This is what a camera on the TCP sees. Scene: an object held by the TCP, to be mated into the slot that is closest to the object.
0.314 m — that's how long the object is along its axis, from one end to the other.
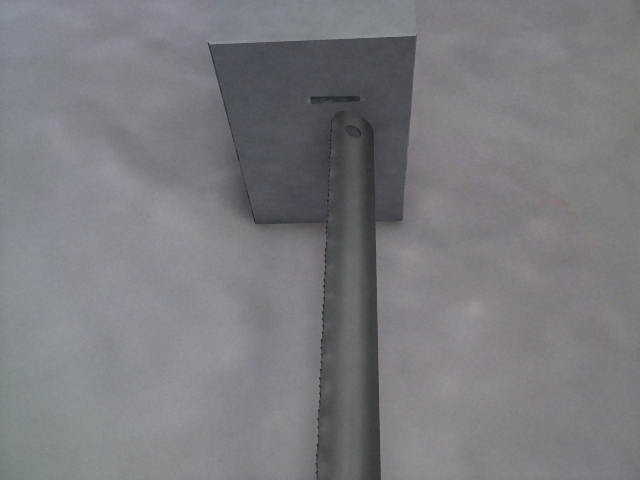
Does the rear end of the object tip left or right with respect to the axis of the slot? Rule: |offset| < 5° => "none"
none

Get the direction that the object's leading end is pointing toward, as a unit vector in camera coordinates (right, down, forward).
[0.04, -0.77, 0.63]

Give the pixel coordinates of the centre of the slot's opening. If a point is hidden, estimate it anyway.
x=335, y=100

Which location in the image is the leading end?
x=352, y=113

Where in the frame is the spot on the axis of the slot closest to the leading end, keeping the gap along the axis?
x=335, y=107

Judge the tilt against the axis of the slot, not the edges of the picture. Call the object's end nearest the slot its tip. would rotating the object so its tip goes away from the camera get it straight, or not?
no

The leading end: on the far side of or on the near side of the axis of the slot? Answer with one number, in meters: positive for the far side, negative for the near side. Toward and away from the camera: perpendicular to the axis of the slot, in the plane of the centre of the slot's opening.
+0.002

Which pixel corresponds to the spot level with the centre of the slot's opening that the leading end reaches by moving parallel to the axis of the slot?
x=352, y=105

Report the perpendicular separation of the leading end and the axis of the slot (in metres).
0.004
